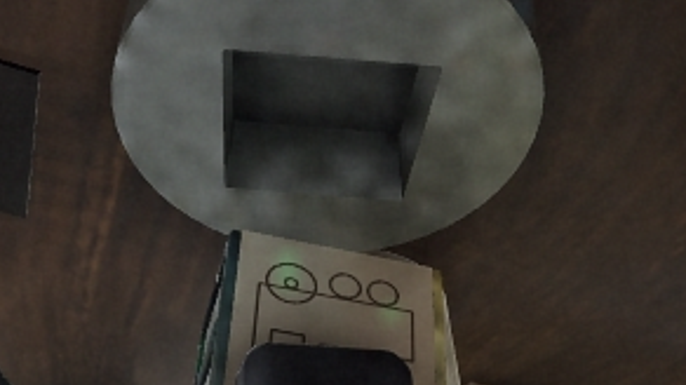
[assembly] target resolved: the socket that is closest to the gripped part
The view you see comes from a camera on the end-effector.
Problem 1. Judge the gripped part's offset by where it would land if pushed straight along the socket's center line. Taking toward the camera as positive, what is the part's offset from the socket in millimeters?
-3.4 mm
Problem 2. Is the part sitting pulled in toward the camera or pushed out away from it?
Pushed out away from the camera, 3.4 mm.
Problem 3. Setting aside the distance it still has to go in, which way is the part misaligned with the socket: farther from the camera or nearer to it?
Farther
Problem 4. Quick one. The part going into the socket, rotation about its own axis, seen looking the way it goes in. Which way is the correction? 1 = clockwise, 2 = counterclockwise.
2
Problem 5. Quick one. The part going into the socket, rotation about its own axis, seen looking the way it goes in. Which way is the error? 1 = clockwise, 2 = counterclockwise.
1
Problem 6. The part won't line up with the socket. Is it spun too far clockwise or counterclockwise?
It's spun 10° too far clockwise.
